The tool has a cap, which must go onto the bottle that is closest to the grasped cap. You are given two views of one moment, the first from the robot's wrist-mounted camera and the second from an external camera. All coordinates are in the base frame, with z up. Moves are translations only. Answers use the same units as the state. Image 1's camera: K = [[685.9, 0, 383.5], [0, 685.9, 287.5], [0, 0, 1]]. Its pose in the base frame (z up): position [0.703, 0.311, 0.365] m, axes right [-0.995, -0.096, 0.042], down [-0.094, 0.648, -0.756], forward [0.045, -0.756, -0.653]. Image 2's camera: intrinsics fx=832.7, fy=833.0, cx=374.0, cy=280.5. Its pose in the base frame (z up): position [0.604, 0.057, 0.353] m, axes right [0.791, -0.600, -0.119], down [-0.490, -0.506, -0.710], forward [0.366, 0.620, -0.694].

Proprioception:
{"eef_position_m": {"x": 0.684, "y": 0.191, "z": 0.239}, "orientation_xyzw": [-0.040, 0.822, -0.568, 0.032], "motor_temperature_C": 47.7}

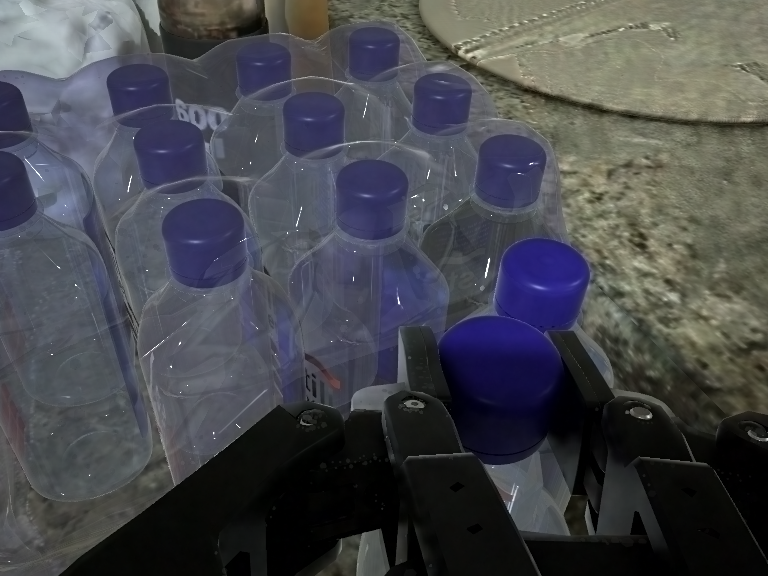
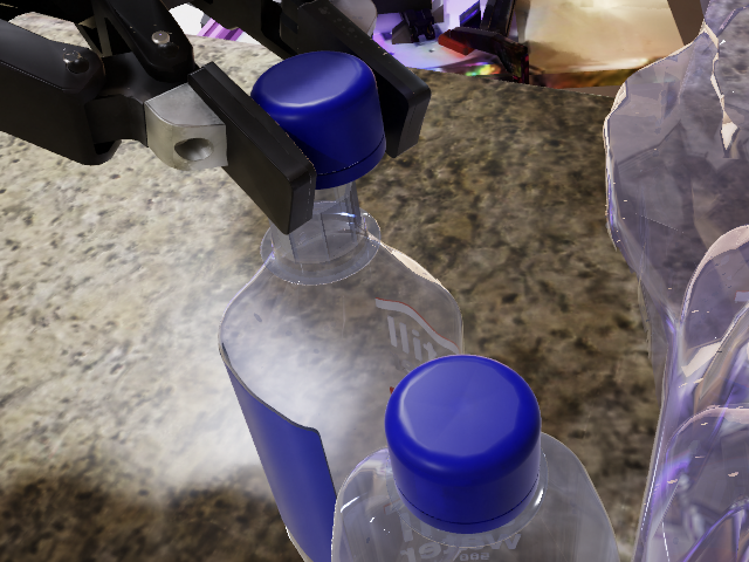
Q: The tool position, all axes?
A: {"x": 0.684, "y": 0.191, "z": 0.239}

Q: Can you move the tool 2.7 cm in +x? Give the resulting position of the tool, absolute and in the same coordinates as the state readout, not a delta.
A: {"x": 0.711, "y": 0.191, "z": 0.239}
